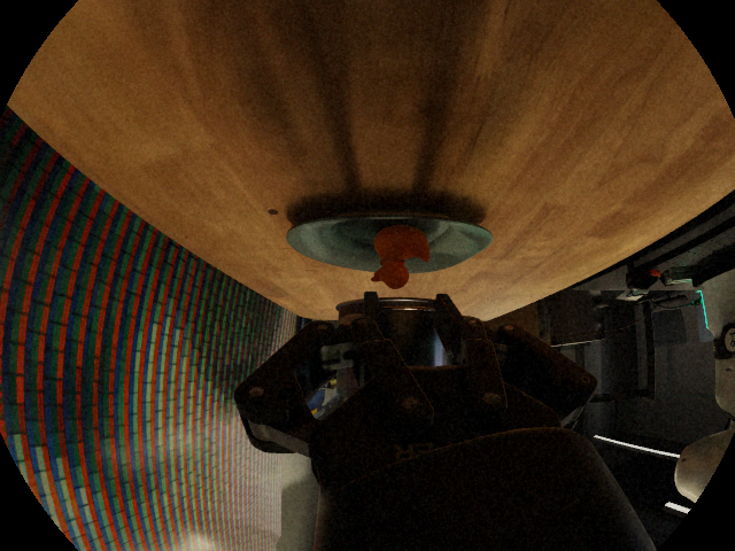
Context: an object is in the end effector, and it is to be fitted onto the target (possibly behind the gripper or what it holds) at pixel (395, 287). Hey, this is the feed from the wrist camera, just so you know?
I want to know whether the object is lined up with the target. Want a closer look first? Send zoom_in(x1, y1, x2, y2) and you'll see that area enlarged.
zoom_in(300, 230, 480, 410)
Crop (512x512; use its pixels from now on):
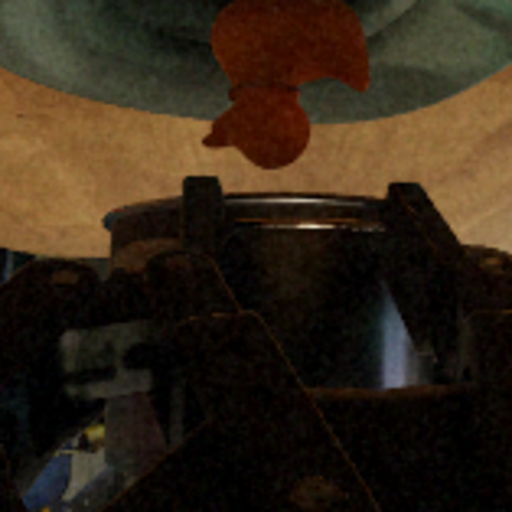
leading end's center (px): x=271, y=224
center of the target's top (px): x=271, y=164
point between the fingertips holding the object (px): x=299, y=216
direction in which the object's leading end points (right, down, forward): [0.02, -0.96, 0.28]
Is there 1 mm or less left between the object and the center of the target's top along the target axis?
no
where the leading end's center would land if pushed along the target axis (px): x=271, y=162
